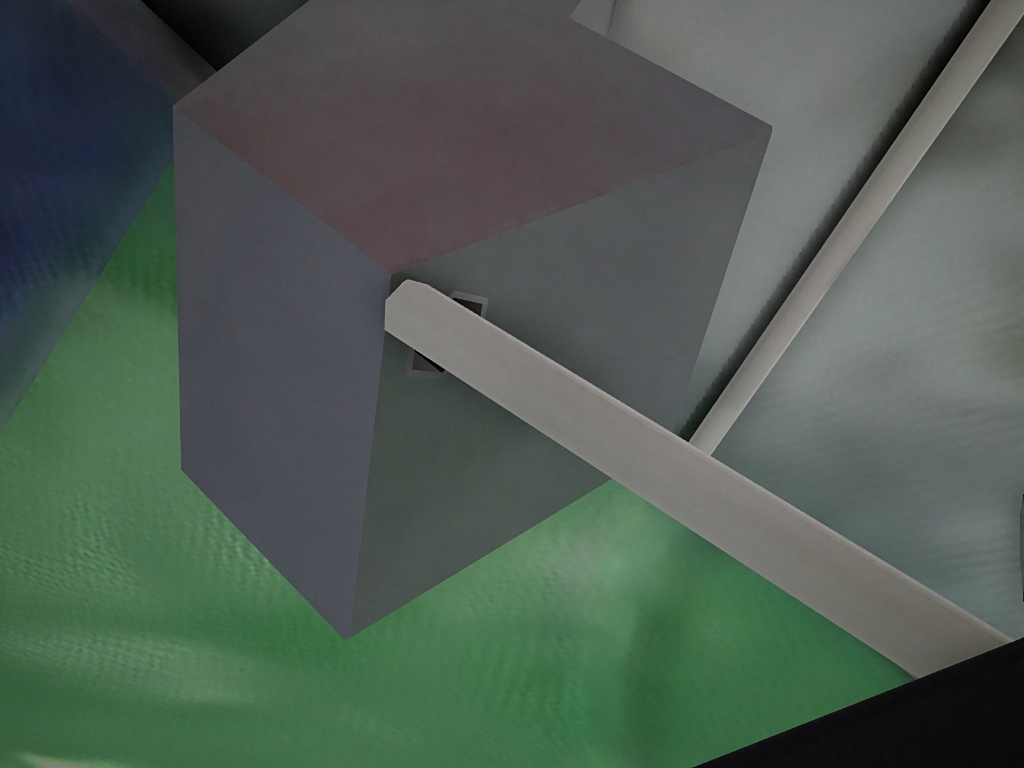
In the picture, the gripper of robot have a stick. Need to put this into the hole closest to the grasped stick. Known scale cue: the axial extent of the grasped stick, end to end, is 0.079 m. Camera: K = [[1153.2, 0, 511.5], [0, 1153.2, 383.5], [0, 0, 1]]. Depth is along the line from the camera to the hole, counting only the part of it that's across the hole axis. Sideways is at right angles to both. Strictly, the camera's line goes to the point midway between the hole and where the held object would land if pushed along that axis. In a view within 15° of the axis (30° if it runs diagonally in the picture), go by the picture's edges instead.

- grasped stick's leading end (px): (402, 304)
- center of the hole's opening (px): (447, 336)
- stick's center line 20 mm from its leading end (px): (640, 454)
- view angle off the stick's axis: 52°
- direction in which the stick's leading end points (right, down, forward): [-0.72, -0.46, 0.51]
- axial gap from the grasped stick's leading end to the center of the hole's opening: 1.6 mm
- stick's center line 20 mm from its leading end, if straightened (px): (626, 479)
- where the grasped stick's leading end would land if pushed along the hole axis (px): (386, 292)
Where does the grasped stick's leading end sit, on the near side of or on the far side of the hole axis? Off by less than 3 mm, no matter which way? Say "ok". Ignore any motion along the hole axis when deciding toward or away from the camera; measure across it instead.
near side
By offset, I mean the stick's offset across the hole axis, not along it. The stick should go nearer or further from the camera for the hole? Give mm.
Further, 9.0 mm.
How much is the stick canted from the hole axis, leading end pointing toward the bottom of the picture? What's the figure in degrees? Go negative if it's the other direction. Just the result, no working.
5
